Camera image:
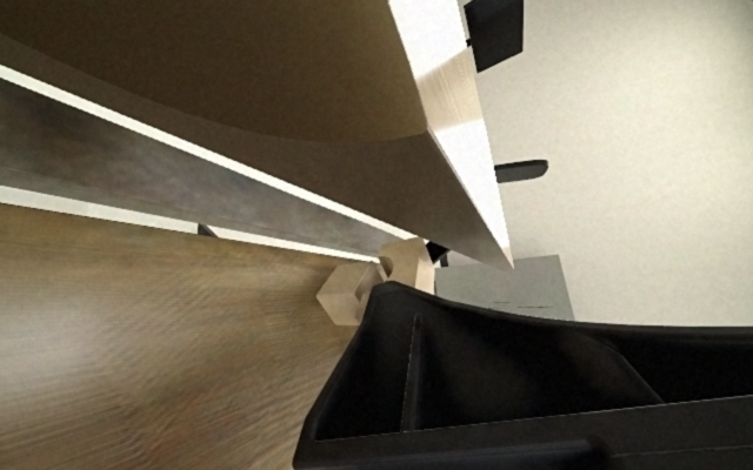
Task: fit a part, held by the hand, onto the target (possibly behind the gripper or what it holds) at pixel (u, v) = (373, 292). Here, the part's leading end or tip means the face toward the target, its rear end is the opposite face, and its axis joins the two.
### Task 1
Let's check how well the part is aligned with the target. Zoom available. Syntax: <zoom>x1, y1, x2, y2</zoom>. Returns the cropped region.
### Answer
<zoom>300, 180, 480, 360</zoom>
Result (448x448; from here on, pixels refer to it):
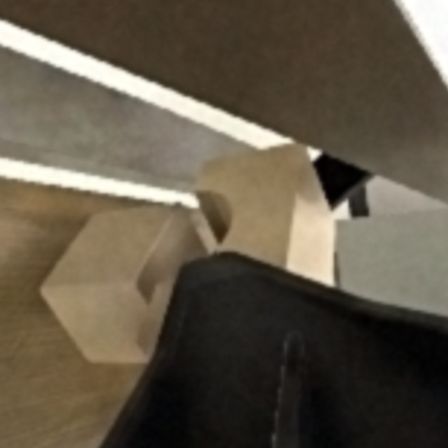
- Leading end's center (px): (198, 279)
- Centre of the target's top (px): (183, 279)
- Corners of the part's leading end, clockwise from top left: (203, 161), (239, 239), (192, 433), (134, 341)
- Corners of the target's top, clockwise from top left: (181, 196), (222, 276), (185, 370), (132, 283)
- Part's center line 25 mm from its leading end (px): (296, 265)
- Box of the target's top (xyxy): [132, 196, 222, 370]
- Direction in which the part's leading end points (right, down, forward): [-0.89, 0.22, 0.39]
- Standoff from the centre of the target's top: 4.5 mm
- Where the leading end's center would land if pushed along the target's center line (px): (183, 280)
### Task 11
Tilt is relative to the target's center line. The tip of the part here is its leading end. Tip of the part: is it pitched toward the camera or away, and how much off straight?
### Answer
Toward, 5°
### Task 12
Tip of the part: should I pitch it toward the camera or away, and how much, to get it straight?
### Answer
Away, 5°
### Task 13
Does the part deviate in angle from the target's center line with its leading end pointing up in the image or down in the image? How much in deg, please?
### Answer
Down, 3 degrees
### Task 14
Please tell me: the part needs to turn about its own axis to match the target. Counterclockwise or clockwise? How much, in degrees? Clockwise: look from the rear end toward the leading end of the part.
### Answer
Clockwise, 1 degree
